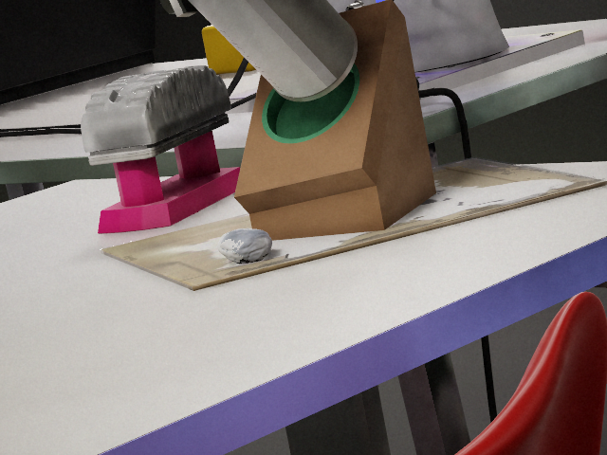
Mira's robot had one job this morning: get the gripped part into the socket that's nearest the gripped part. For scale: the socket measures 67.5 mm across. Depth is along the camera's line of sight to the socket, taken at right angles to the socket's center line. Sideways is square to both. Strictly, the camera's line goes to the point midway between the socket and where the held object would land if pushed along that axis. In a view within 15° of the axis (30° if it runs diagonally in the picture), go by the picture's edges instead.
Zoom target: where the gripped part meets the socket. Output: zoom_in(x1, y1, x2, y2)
zoom_in(200, 0, 400, 200)
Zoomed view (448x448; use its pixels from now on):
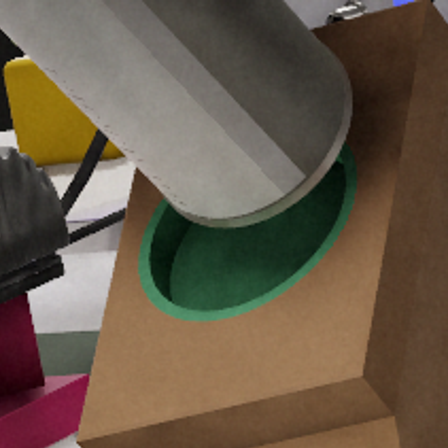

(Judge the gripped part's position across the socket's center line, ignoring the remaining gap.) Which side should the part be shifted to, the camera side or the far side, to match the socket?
The camera side, 10.5 mm.

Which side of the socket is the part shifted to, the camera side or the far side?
The far side, 10.5 mm.

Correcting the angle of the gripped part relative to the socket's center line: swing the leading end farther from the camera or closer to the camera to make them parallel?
closer

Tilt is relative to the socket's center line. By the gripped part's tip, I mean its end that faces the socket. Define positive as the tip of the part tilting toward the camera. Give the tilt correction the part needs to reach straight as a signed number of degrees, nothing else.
10

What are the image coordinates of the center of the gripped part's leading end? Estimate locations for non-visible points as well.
[253, 130]

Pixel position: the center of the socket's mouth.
[246, 220]

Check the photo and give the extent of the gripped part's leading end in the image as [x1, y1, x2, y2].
[155, 34, 352, 227]

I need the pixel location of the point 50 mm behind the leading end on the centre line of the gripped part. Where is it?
[173, 45]

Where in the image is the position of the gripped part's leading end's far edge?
[201, 68]

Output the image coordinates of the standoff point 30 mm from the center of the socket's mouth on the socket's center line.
[196, 158]

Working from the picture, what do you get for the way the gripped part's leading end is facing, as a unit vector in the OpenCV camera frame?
[0.47, 0.43, 0.77]

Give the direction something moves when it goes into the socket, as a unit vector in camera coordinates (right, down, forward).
[0.50, 0.57, 0.66]

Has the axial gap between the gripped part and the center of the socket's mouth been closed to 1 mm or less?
no

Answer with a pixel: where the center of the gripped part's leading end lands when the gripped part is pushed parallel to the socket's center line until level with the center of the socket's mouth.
[280, 164]

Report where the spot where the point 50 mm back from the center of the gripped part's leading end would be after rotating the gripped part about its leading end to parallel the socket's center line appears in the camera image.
[168, 23]
